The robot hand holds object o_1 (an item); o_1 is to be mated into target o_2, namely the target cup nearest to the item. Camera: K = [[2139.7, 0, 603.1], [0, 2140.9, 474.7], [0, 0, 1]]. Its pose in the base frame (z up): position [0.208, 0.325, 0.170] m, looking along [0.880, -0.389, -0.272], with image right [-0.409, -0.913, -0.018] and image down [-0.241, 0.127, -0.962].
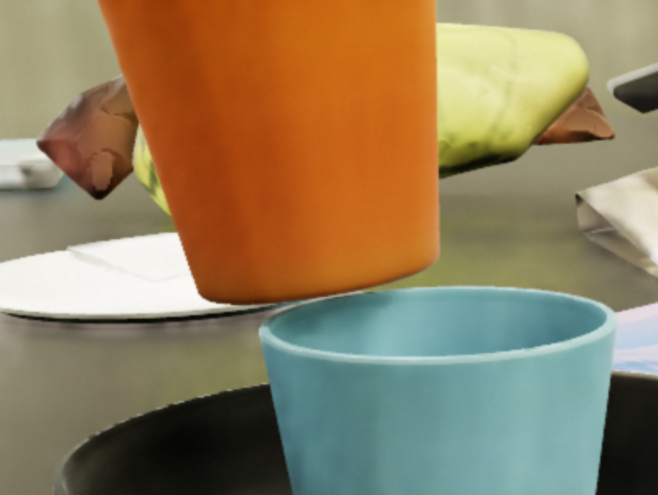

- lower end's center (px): [320, 279]
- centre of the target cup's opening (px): [439, 319]
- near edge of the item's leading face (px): [317, 300]
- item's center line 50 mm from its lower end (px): [281, 56]
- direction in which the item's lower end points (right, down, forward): [0.14, 0.96, 0.26]
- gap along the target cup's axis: 6 mm
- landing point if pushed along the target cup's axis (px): [321, 305]
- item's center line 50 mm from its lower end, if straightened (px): [308, 54]
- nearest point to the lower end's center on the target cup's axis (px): [438, 292]
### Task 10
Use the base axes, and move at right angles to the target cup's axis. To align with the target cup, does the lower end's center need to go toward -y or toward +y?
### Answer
-y
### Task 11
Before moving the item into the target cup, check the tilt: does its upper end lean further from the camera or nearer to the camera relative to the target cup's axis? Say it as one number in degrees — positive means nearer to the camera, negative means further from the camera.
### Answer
-1.1
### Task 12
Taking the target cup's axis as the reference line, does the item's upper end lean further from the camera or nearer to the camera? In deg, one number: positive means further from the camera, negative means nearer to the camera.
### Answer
1.1
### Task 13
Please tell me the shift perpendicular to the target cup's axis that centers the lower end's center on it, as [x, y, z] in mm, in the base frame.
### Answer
[-28.3, -18.1, 0.0]
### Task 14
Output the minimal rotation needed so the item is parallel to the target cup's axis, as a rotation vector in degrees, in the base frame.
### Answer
[6, -3, 0]
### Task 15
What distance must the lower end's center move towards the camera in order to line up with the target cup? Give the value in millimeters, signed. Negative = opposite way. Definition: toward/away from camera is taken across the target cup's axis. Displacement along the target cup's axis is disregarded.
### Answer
21
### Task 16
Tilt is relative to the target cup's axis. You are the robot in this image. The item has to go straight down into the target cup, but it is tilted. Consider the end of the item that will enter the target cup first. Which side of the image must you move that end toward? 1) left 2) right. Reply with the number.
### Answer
1
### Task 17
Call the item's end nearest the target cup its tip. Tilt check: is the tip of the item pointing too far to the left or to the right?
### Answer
right
